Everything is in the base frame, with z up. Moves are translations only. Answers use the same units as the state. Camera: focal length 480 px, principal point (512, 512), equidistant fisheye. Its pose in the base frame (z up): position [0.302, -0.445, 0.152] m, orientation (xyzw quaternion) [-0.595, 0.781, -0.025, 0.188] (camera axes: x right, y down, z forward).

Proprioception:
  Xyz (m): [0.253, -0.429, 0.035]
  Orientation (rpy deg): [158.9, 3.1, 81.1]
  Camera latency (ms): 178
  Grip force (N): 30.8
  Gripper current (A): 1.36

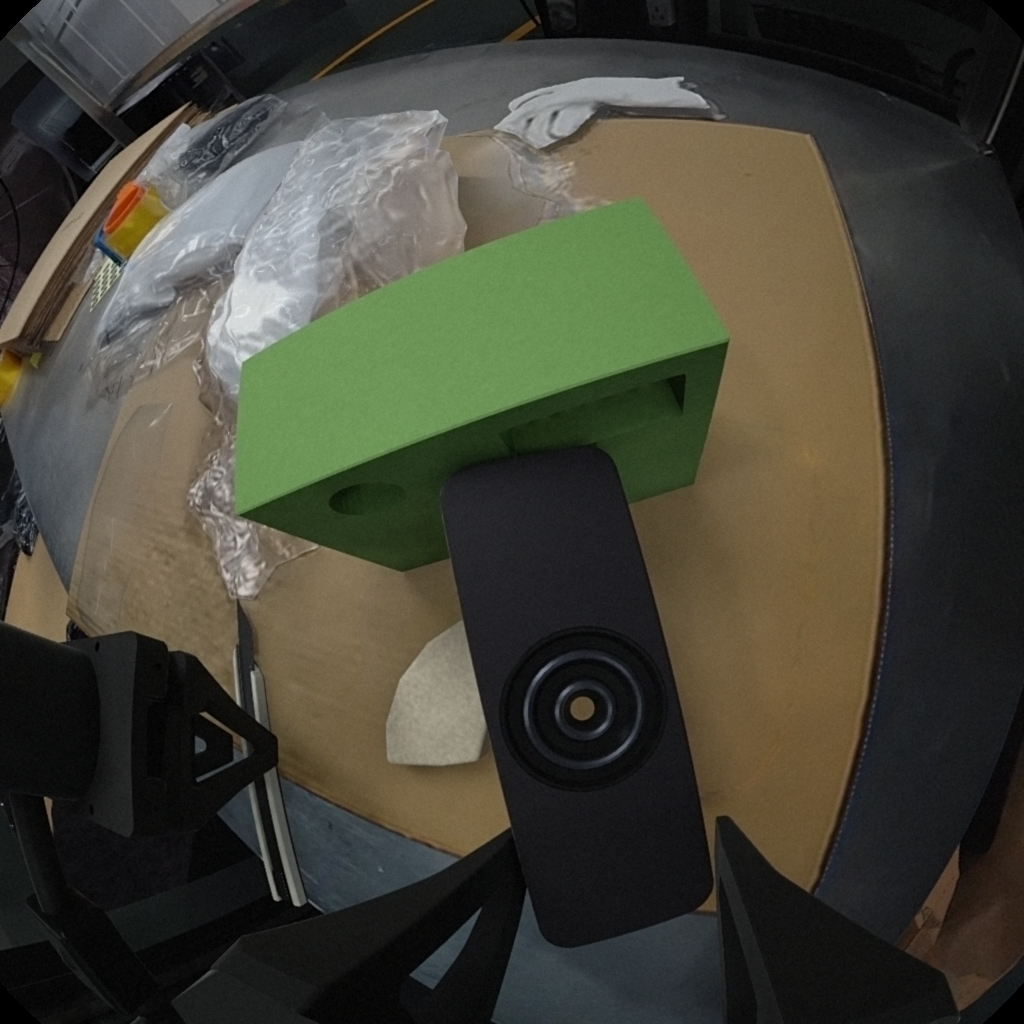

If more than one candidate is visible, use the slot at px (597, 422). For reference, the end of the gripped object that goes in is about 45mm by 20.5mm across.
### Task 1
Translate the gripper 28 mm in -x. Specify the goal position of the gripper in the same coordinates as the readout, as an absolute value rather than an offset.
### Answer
[0.225, -0.429, 0.035]
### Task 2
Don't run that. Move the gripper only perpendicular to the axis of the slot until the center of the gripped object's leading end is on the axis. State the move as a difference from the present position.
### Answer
[0.000, -0.022, 0.008]
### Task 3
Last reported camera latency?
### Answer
178 ms
